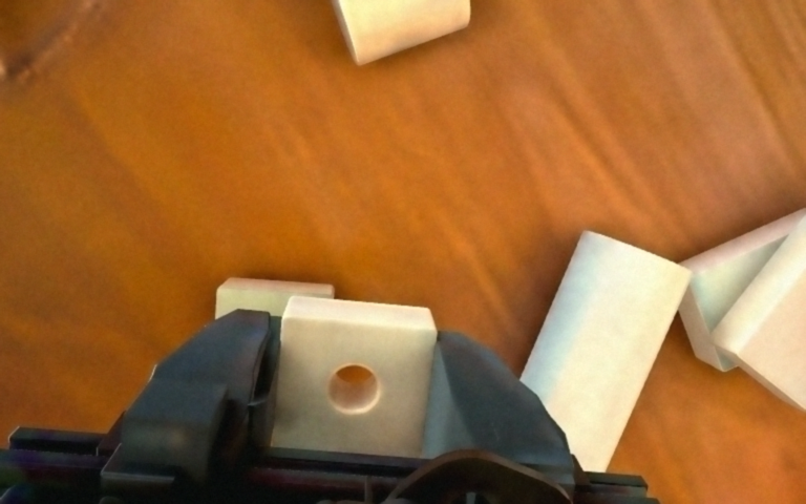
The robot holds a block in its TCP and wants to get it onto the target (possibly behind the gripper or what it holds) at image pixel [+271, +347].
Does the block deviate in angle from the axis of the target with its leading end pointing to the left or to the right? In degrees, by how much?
1° right
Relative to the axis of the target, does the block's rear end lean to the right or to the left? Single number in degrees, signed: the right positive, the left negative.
-1
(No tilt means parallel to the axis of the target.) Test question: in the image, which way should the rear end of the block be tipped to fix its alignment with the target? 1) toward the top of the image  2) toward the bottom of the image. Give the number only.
1
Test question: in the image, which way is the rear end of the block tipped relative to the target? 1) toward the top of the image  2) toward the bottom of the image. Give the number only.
2
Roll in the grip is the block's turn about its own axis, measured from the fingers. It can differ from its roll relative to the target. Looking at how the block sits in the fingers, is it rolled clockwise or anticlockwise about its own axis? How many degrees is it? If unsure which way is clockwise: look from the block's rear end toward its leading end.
0°
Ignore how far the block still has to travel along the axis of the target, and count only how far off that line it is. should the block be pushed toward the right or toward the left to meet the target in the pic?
toward the left
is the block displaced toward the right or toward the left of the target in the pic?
toward the right
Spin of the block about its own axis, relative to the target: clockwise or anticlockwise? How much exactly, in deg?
1° clockwise
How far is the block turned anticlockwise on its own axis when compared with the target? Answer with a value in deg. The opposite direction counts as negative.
-1
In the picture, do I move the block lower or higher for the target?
Move it lower in the picture.
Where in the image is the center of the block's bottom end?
(354, 363)
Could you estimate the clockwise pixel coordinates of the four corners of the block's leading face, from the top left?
(289, 294), (431, 307), (415, 428), (280, 418)
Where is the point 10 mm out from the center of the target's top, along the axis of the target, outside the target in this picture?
(266, 358)
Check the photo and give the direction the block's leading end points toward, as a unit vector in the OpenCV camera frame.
[-0.06, -0.22, 0.97]
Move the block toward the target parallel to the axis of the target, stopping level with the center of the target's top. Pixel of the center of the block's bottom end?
(354, 338)
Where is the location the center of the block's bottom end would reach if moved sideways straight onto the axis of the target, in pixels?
(259, 374)
